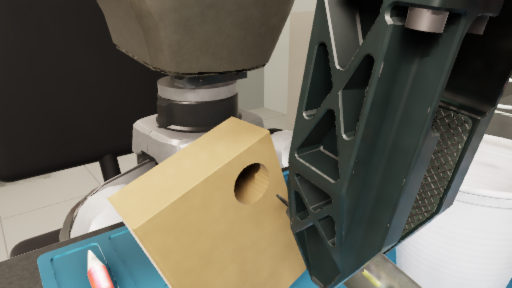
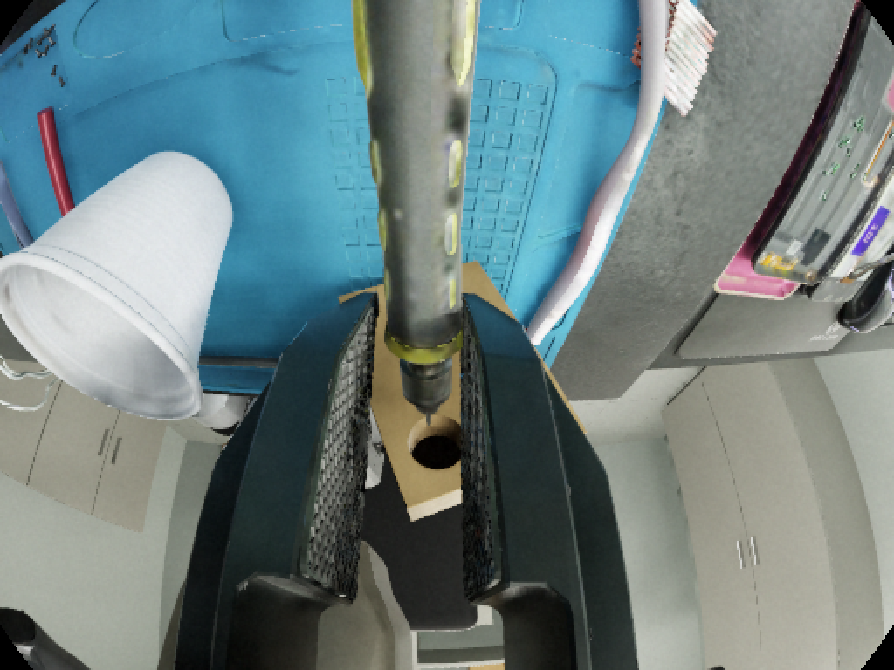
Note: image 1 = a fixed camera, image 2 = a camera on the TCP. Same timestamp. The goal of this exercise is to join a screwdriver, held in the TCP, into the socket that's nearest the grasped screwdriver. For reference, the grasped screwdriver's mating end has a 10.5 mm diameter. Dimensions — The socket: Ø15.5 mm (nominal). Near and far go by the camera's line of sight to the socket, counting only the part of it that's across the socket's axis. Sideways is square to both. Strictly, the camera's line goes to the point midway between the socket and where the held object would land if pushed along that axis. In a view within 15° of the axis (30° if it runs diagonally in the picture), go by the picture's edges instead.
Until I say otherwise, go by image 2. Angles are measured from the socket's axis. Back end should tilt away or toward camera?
toward
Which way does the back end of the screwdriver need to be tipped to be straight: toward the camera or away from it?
The back end needs to be tipped toward the camera.
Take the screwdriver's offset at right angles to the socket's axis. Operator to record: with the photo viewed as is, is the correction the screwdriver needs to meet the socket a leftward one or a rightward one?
Rightward
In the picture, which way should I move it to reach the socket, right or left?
right
